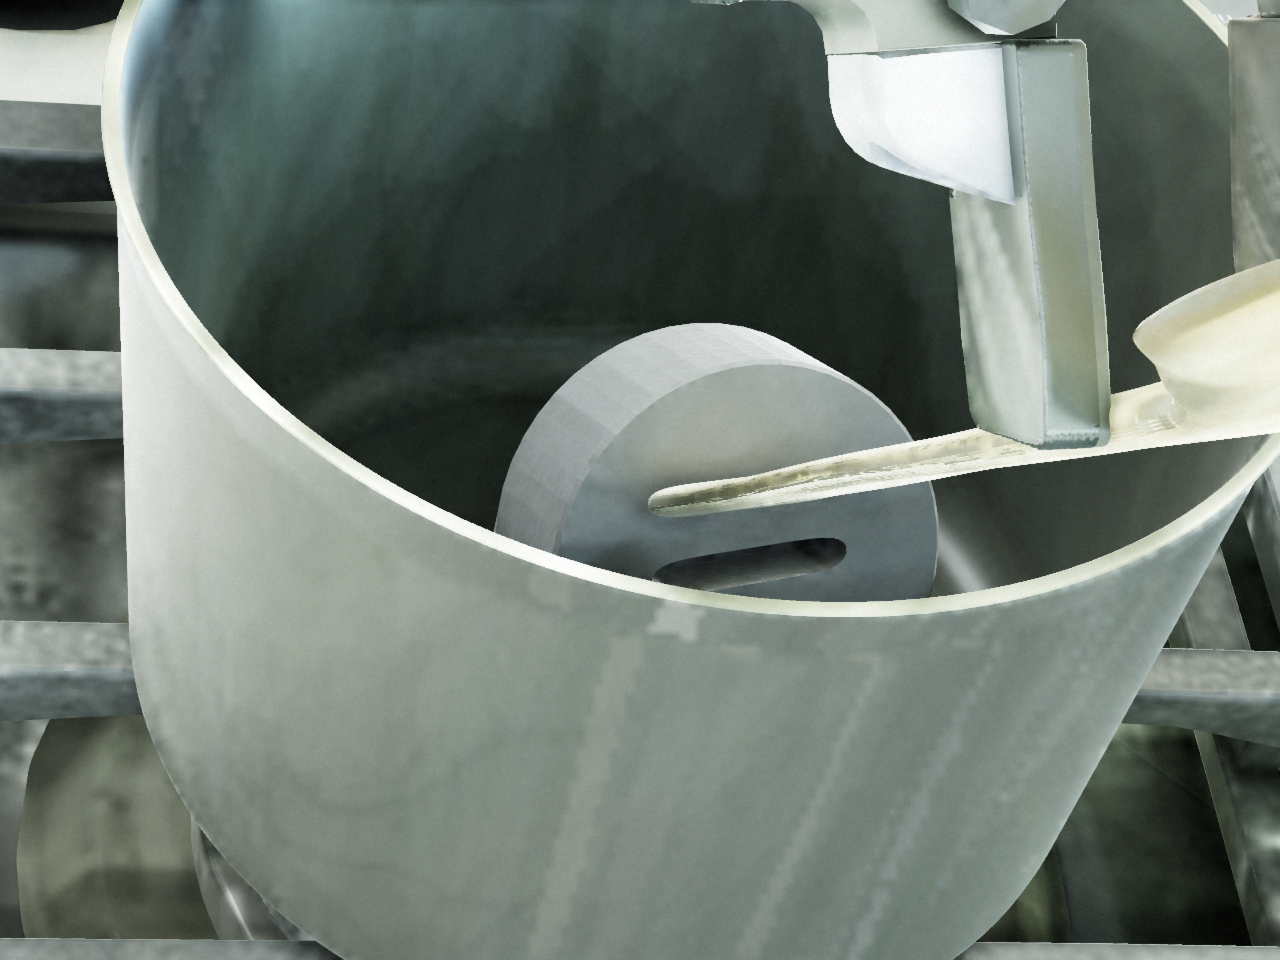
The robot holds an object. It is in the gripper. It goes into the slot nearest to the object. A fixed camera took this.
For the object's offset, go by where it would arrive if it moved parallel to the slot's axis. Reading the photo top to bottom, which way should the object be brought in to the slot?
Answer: Toward the bottom
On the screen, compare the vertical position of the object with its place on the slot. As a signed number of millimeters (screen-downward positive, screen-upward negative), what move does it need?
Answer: +11.8 mm
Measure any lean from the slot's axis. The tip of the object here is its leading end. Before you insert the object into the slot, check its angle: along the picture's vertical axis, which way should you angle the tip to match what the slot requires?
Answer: Up
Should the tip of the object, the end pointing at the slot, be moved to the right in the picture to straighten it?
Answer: No
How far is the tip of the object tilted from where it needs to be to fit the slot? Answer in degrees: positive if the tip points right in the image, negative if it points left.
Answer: +7°
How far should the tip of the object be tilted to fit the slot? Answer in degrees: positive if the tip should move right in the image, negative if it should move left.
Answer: -7°
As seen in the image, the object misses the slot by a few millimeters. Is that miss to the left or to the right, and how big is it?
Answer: To the left, 2.6 mm
